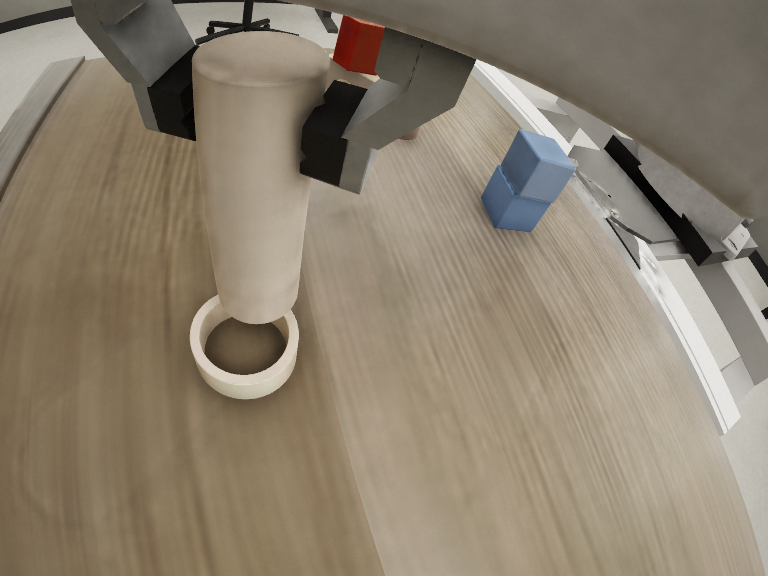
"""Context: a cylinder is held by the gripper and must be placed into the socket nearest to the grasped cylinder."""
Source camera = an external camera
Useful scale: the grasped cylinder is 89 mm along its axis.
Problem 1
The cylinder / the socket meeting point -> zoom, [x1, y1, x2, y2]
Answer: [100, 60, 570, 530]
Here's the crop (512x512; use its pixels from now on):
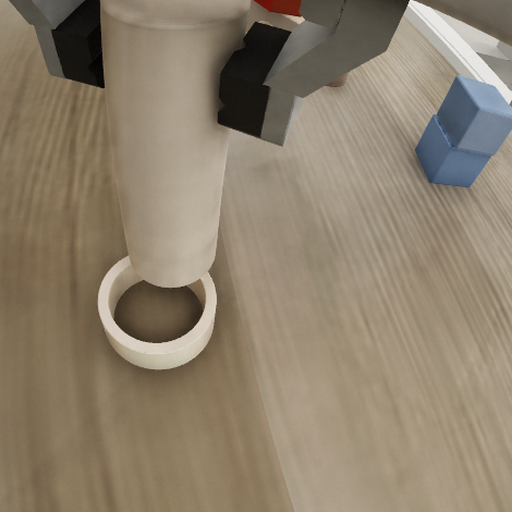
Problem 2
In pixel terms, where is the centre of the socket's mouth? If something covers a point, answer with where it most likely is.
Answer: [157, 297]
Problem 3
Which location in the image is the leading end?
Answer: [172, 250]
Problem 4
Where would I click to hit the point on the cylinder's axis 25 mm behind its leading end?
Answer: [171, 202]
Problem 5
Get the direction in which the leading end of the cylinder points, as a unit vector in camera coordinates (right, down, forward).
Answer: [-0.24, 0.56, 0.79]
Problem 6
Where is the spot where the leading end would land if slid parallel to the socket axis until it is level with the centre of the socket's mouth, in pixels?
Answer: [172, 262]
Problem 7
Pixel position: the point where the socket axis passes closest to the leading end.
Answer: [156, 286]
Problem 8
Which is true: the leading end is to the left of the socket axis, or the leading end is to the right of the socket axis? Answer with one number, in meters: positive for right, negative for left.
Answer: +0.0058
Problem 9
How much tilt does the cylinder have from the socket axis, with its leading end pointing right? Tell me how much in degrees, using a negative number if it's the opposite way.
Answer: +1
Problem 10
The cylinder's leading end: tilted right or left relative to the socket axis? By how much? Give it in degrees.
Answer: 1° right
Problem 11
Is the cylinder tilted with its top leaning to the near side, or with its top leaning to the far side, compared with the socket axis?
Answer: Near side
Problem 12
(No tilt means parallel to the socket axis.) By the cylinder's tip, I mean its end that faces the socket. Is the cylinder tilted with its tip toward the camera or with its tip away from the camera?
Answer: It's tilted 2° with its tip away from the camera.
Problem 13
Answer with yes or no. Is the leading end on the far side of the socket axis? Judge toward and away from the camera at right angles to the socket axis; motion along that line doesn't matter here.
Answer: Yes
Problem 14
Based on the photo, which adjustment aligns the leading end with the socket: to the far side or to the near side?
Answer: Near side
